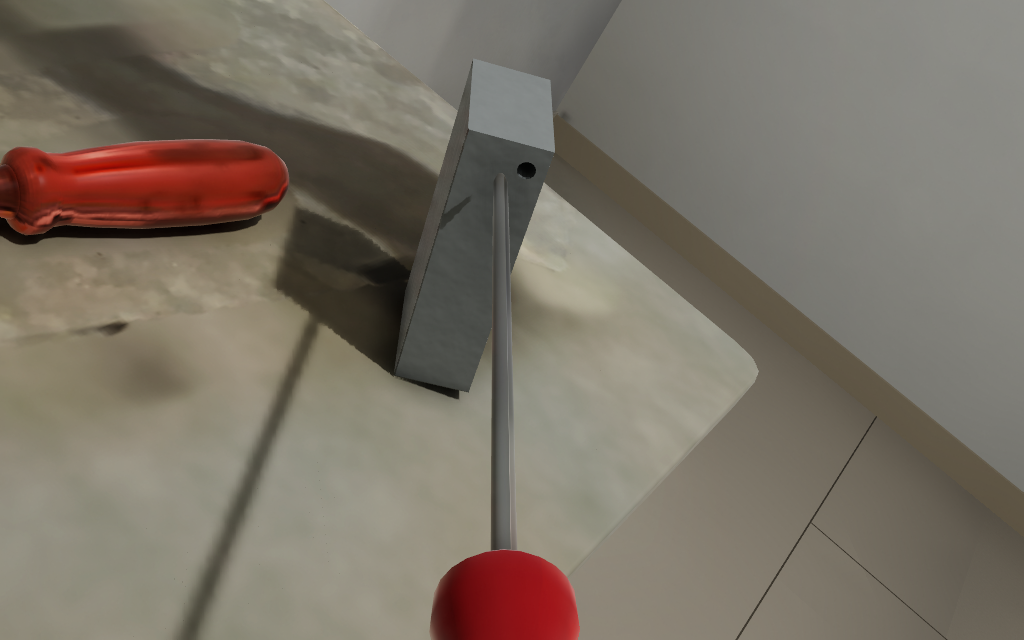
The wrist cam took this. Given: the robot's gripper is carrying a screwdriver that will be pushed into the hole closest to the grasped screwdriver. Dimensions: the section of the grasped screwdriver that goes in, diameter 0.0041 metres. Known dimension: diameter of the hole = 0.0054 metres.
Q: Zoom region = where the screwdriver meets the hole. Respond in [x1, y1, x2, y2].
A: [450, 160, 560, 270]
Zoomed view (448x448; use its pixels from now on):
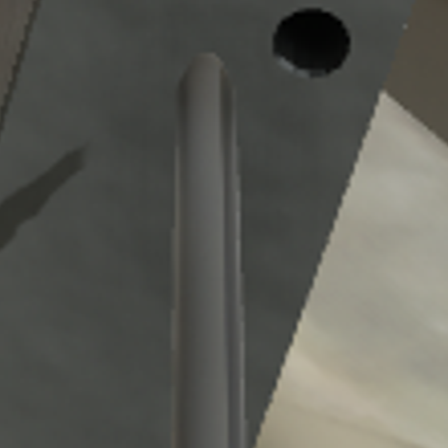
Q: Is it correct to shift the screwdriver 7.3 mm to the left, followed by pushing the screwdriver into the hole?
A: No. That move goes the wrong way. Swing the screwdriver's back end 7 deg further from the camera, pivoting on its leading end. Move the screwdriver 7.3 mm to the right. Then slide it straight in.
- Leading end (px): [205, 59]
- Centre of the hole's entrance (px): [311, 43]
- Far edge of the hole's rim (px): [311, 78]
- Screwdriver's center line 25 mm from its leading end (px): [206, 205]
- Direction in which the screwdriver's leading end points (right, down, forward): [-0.01, -0.49, 0.87]
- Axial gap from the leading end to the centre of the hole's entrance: 3.1 mm
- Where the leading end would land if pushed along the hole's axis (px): [205, 37]
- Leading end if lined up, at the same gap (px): [311, 65]
